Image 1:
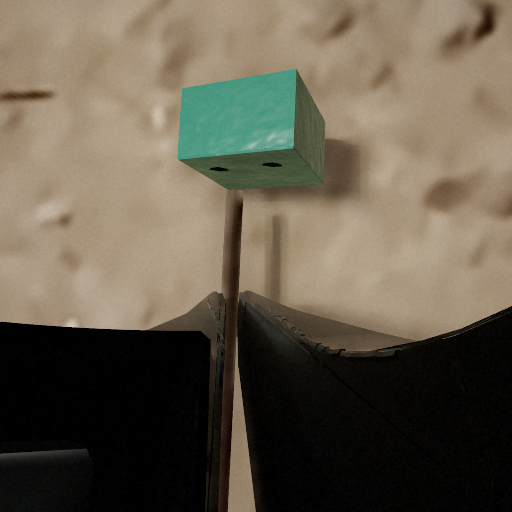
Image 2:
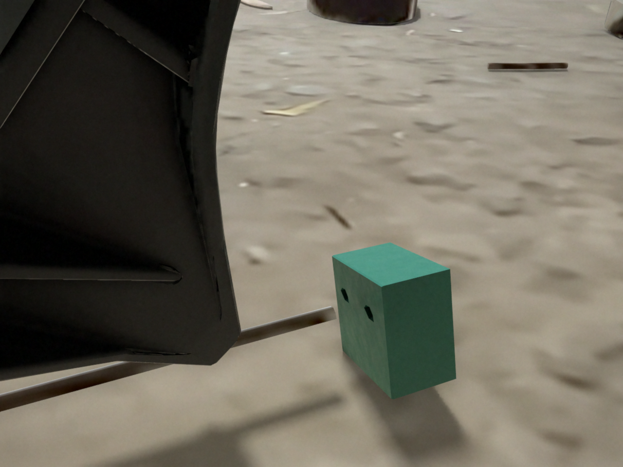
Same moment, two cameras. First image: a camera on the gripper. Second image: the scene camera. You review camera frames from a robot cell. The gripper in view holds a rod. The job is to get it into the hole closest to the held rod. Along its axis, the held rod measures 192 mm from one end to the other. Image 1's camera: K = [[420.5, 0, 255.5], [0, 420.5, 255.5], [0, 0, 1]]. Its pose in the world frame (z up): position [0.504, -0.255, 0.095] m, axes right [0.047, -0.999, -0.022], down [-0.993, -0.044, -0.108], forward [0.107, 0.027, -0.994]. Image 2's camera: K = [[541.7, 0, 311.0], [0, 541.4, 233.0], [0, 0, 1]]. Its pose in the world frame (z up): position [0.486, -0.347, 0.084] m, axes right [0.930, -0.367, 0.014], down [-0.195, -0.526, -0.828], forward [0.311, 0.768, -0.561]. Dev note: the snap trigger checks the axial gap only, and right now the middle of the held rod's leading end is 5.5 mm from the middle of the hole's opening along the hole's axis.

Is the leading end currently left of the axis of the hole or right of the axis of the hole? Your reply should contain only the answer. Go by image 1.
Right

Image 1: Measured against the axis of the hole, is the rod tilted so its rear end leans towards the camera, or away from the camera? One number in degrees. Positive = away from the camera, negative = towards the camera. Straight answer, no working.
0.6

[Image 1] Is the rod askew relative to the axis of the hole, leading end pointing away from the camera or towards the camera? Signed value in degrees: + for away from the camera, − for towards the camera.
-0.6

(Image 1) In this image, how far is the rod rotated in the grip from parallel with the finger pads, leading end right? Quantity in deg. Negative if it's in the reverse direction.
3.0

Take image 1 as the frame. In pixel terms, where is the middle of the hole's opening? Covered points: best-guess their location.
[218, 169]

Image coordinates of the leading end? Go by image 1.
[235, 190]

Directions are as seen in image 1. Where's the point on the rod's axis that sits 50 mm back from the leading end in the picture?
[225, 376]

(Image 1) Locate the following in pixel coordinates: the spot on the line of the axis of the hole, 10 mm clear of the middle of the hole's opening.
[216, 205]

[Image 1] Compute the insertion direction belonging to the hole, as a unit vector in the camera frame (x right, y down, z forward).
[0.05, -0.99, 0.11]

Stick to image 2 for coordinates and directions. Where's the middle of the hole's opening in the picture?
[344, 294]

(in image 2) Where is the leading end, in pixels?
[333, 312]

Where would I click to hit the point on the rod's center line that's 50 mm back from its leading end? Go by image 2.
[148, 362]

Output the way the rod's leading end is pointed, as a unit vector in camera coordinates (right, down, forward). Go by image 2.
[0.93, -0.20, 0.30]

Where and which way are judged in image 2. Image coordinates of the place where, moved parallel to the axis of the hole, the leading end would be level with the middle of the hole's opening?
[351, 307]

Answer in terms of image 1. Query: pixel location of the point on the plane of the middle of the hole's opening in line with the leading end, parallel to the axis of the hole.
[236, 170]
